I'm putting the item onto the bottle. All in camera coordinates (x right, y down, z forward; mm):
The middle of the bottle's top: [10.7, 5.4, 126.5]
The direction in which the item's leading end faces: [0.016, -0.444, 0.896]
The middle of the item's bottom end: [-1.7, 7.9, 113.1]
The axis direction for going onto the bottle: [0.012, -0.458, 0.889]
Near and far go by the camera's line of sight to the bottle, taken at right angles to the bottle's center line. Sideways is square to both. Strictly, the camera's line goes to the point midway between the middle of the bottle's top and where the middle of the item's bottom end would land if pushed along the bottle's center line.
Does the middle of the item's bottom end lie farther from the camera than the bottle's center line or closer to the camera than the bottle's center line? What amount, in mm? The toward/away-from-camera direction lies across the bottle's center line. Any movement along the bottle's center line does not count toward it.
Closer, 5 mm

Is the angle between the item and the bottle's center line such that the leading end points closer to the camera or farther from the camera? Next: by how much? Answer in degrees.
Farther, 1°

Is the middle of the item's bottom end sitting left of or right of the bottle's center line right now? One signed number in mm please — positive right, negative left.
-12
